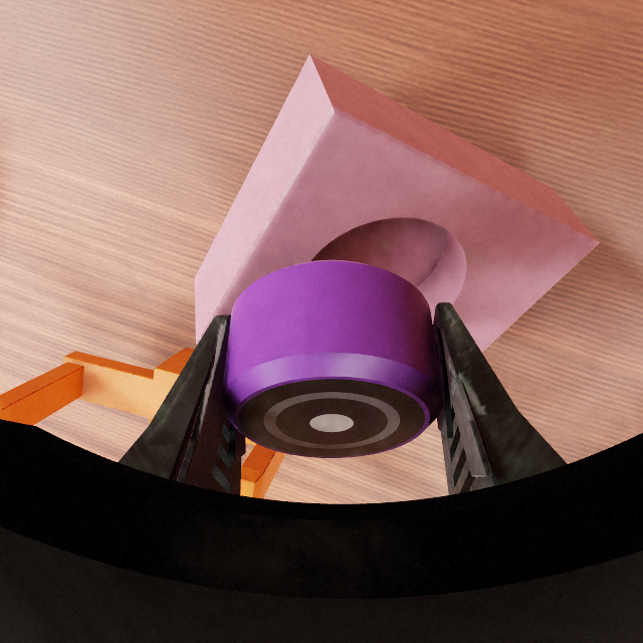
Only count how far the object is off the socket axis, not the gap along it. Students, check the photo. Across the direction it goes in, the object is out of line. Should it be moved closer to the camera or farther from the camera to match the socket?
Farther

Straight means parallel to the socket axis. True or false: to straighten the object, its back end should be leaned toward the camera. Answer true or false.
true

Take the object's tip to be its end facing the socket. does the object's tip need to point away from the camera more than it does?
yes

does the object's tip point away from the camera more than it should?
no

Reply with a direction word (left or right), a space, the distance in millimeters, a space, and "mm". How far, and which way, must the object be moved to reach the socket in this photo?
right 14.6 mm

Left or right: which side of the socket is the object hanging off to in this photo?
left

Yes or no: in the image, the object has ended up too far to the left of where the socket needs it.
Yes

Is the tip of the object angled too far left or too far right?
Too far right

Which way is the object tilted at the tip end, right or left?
Right
